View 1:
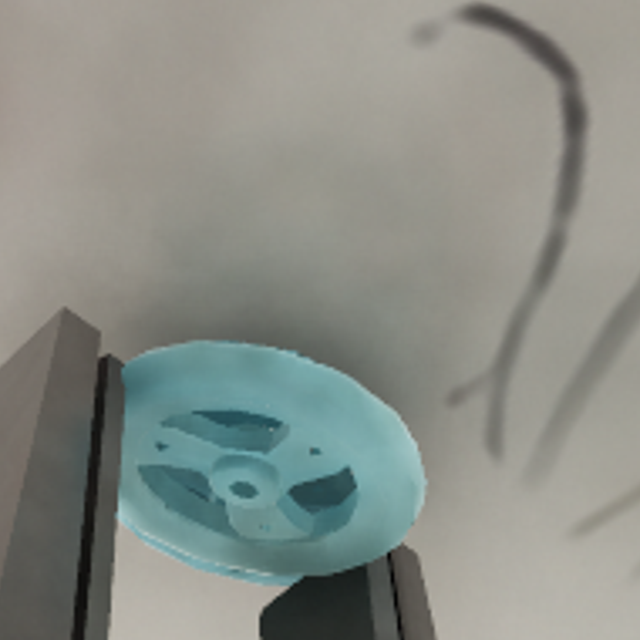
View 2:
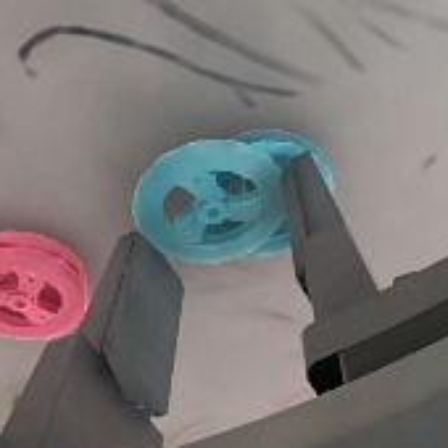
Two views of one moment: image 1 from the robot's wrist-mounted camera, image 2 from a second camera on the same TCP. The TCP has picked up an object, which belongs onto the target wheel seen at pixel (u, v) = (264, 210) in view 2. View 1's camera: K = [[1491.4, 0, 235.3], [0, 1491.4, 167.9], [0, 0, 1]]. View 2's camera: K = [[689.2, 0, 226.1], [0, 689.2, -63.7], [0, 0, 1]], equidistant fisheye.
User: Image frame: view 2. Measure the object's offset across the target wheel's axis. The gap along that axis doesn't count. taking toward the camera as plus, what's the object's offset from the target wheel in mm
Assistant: +7.6 mm
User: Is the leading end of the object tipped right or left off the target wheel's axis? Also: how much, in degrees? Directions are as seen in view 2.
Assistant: 0°
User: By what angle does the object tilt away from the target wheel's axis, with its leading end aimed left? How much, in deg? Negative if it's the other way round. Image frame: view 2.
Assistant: 0
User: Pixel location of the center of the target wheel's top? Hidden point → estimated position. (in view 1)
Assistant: (242, 509)
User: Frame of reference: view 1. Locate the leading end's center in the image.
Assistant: (254, 442)
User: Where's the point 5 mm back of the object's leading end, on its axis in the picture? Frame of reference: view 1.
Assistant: (243, 490)
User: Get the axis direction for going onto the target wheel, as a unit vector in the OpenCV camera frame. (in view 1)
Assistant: [0.20, -0.69, 0.69]
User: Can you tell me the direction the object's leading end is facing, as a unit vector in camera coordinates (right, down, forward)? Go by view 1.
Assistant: [0.20, -0.69, 0.70]
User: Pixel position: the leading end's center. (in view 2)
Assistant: (210, 196)
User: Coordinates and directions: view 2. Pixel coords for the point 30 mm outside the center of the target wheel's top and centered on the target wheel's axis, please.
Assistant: (296, 320)
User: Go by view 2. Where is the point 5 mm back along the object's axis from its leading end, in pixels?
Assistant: (213, 213)
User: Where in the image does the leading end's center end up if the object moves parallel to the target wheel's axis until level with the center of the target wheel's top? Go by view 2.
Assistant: (209, 194)
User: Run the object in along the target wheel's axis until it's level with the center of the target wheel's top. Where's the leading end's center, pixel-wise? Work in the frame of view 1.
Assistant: (256, 436)
